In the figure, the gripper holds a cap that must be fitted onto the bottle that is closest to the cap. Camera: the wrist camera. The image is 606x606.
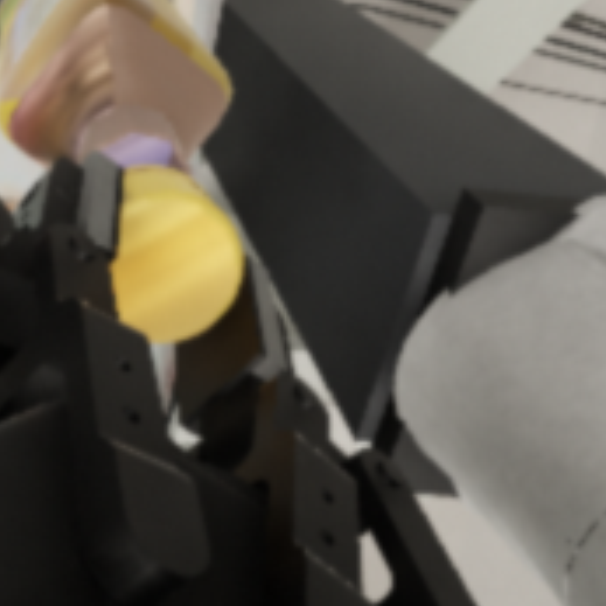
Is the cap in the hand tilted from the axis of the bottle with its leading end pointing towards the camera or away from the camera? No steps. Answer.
Away

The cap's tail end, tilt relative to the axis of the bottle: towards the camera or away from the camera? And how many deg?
8 degrees towards
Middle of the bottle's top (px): [137, 179]
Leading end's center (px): [143, 240]
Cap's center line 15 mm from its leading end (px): [158, 260]
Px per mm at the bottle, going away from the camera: 3.8
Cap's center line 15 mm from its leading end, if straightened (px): [153, 272]
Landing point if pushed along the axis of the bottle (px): [125, 179]
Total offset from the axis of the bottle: 3 mm
